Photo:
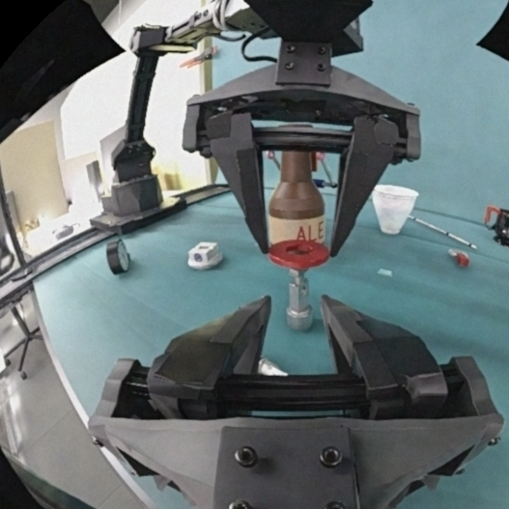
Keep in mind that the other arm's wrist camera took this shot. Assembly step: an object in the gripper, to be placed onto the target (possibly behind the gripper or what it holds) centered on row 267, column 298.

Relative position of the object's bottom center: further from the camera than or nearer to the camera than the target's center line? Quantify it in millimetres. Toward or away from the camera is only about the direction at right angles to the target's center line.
Nearer, 5.9 mm
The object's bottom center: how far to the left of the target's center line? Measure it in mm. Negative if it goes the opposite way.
-0.1
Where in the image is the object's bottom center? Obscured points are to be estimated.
(298, 255)
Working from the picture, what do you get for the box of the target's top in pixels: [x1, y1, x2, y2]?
[289, 262, 308, 271]
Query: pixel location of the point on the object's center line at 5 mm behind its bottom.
(298, 249)
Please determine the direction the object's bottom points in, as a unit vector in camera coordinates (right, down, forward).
[-0.02, 0.86, 0.51]
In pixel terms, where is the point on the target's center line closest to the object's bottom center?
(298, 252)
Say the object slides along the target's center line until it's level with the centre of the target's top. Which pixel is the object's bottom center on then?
(299, 270)
